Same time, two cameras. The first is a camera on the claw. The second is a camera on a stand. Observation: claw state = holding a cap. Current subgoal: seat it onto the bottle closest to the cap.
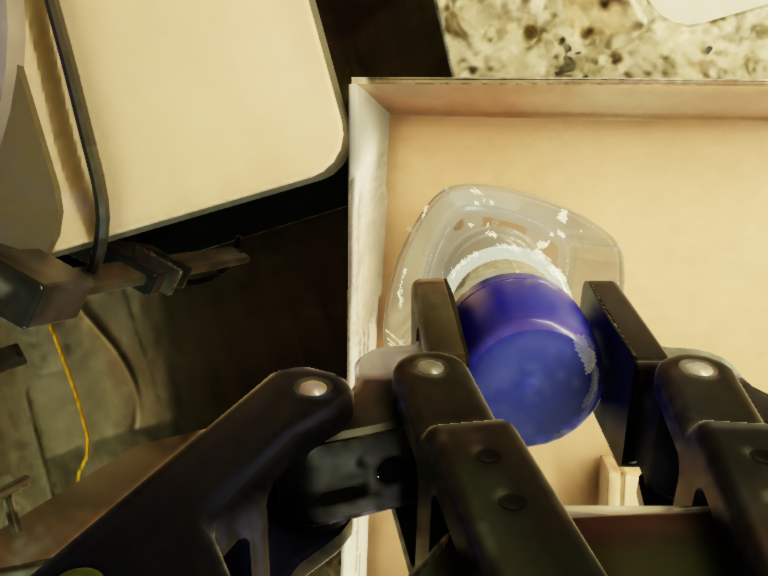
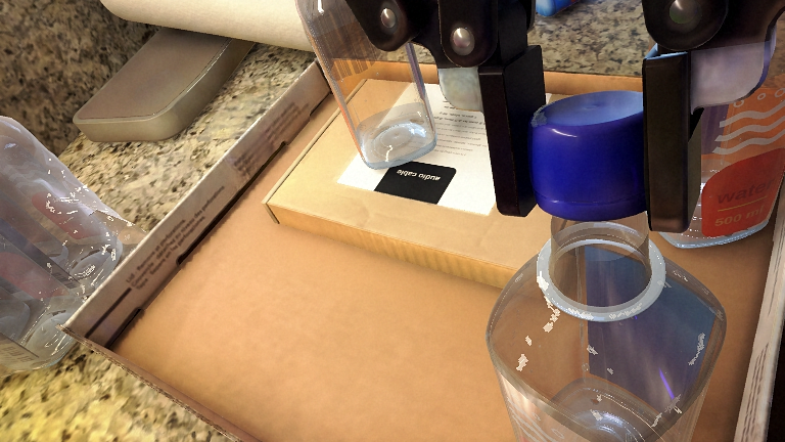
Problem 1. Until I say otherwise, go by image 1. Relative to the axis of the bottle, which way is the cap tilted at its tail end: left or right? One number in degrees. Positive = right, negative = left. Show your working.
Leading end at (510, 335)
20 mm back along its center line: (529, 383)
If it were straight, that would be at (514, 348)
The difference has a component of 16.4 px right
At about 5.42 px/mm, that's 16.4 / 5.42 = 3.0 mm
Its tail end leans asin(3.0 / 20) = 9° that way, so its leading end points left
Answer: 9
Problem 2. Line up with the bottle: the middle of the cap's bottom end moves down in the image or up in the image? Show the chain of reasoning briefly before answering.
Leading end at (510, 335), bottle at (507, 322)
Gap along the axis ≈ 8.9 mm
Pushed straight on, it lands at (508, 330)
Its miss has a component of 8.1 px down in the image
Scale that way ≈ 4.49 px/mm
Offset = 8.1 / 4.49 = 1.8 mm
Answer: up
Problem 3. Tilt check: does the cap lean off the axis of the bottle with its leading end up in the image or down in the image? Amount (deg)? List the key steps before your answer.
Leading end at (510, 335)
20 mm back along its center line: (529, 383)
If it were straight, that would be at (514, 348)
The difference has a component of 36.1 px down in the image
At about 5.3 px/mm, that's 36.1 / 5.3 = 6.8 mm
Its tail end leans asin(6.8 / 20) = 20° that way, so its leading end points up in the image
Answer: 20° up
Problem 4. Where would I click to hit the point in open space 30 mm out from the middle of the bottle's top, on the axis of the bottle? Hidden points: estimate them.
(512, 339)
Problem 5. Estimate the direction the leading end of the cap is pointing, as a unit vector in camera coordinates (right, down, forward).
[-0.04, -0.40, 0.91]
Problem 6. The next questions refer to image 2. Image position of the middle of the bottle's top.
(598, 224)
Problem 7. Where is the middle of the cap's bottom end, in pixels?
(598, 194)
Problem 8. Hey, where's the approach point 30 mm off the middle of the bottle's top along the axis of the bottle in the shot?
(597, 132)
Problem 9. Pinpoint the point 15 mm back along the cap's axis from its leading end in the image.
(593, 135)
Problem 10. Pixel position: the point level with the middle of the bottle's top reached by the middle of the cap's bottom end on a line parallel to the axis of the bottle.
(598, 218)
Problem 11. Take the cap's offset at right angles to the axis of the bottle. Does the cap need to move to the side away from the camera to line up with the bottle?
No
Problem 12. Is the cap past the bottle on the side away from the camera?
Yes
